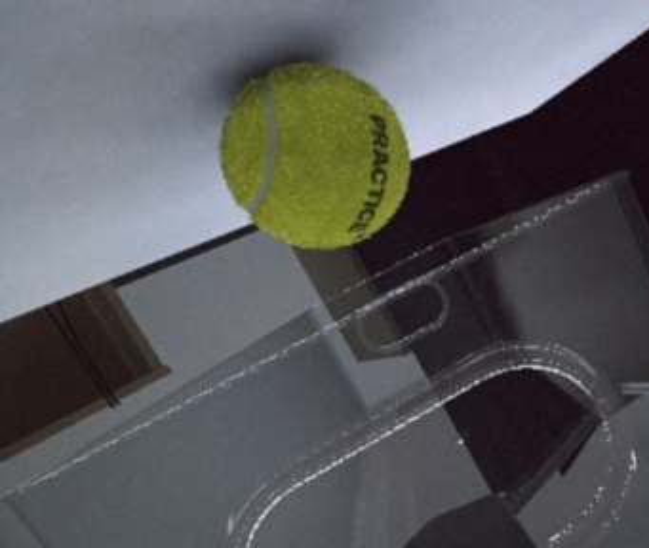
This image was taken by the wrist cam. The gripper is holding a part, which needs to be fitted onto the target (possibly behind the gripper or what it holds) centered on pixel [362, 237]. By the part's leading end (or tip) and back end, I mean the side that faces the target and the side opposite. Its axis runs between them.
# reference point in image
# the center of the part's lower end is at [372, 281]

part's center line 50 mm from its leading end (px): [434, 395]
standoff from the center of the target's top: 16.5 mm
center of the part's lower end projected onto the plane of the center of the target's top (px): [350, 242]
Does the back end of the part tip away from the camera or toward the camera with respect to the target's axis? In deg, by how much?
0 deg
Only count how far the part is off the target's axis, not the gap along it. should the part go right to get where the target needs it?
yes
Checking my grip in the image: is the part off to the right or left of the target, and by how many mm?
Left, 4.8 mm
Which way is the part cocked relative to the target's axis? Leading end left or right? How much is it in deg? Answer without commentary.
right, 1 deg
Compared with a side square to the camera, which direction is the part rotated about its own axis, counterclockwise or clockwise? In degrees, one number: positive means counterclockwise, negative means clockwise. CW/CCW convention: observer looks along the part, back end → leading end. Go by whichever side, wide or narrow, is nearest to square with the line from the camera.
3
